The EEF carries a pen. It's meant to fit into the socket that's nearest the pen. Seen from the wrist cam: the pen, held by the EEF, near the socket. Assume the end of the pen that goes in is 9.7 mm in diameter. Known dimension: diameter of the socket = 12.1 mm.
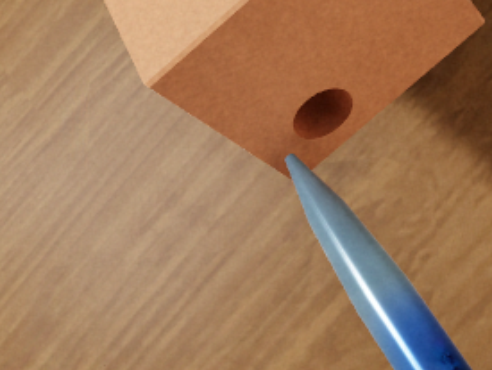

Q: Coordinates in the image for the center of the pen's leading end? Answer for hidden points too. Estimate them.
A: (289, 157)
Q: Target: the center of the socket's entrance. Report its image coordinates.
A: (323, 114)
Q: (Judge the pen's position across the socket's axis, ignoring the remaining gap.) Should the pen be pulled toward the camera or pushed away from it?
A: pulled
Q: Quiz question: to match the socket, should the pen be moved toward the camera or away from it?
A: Toward it
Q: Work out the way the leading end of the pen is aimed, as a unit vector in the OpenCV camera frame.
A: [-0.53, -0.66, 0.54]
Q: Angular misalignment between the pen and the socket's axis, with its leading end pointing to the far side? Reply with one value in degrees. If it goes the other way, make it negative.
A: -8
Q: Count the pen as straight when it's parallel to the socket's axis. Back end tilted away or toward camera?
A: away
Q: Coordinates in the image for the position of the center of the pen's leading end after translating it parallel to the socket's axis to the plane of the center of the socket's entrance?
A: (283, 147)
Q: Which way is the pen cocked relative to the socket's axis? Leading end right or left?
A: left
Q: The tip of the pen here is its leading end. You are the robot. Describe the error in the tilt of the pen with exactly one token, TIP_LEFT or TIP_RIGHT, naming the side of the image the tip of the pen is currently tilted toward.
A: TIP_LEFT
